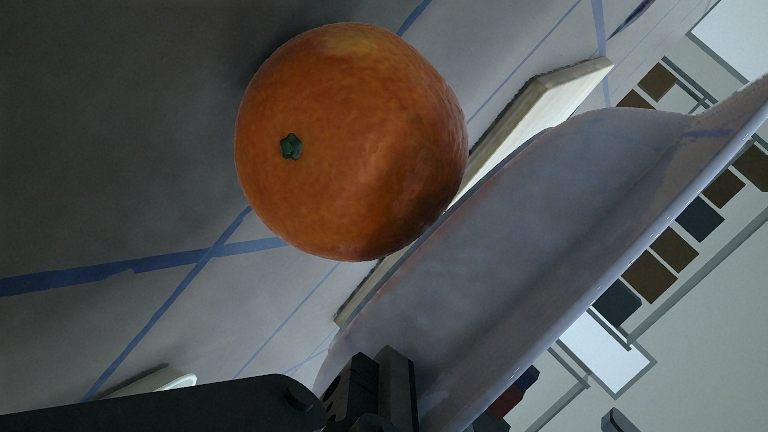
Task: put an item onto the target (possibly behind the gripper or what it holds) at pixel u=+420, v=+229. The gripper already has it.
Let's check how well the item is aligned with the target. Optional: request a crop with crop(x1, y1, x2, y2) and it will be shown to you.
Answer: crop(200, 32, 600, 432)
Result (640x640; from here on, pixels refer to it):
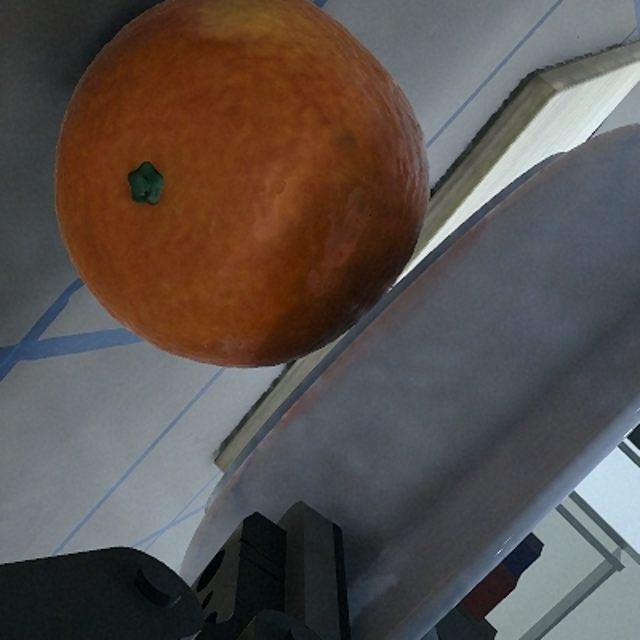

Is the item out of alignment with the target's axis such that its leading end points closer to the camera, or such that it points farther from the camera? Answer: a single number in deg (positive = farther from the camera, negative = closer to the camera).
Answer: 0

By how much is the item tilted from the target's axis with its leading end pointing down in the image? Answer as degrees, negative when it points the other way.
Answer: 0

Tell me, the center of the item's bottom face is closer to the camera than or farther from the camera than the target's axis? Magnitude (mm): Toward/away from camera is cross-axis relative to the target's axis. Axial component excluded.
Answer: Hard to tell from this view: probably between 3.0 mm closer and 7.0 mm farther. I'd look again from closer, or from another side.

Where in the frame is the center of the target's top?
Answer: (353, 315)

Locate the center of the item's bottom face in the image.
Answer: (387, 337)

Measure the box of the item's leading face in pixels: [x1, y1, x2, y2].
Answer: [202, 150, 567, 515]

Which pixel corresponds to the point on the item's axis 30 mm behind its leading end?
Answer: (493, 442)

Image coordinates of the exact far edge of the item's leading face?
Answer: (402, 353)

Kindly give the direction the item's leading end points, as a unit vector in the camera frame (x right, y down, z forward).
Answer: [-0.69, -0.70, 0.18]

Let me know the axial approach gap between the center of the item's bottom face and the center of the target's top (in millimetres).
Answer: 8.1 mm

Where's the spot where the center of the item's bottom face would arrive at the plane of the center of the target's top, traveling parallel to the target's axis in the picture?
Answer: (360, 310)
